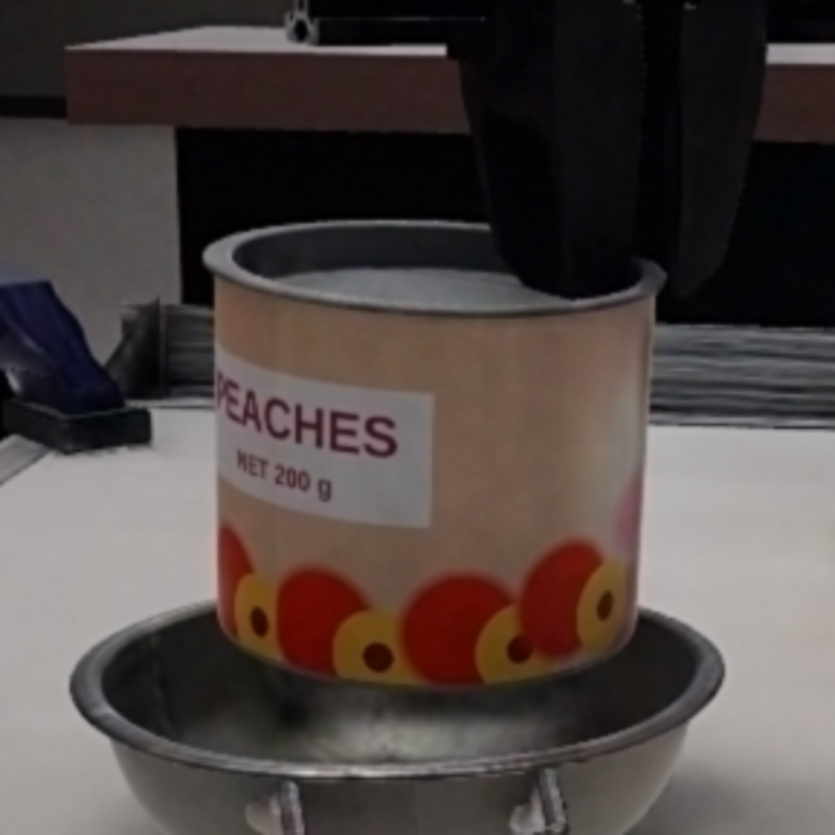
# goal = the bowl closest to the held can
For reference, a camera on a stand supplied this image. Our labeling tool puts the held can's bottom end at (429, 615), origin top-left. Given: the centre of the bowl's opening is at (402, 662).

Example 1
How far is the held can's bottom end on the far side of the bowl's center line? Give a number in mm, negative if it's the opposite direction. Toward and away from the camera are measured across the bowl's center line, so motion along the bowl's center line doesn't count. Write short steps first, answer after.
Bottom at (429, 615), bowl at (402, 662)
Gap along the axis ≈ 6.4 mm
Pushed straight in, it lands at (429, 655)
Its miss has a component of 6.5 px away from the camera
Scale that way ≈ 1.97 px/mm
Offset = 6.5 / 1.97 = 3.3 mm
Answer: 3.3

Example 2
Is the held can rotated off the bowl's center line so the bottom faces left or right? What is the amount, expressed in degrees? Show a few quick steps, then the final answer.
Bottom at (429, 615)
50 mm back along its center line: (437, 296)
If it were straight, that would be at (424, 292)
The difference has a component of 12.9 px right
At about 6.81 px/mm, that's 12.9 / 6.81 = 1.9 mm
Its tail end leans asin(1.9 / 50) = 2° that way, so its bottom points left
Answer: Left, 2°

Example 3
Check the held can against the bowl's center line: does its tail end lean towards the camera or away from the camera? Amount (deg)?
Towards, 4°

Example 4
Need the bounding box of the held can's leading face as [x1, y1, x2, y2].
[219, 549, 635, 693]

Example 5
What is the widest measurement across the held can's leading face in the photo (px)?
417 px

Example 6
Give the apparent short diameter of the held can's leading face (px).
144 px

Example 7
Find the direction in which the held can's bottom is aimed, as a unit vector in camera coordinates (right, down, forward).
[-0.06, 0.95, 0.32]

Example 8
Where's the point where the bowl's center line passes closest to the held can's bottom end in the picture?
(402, 622)
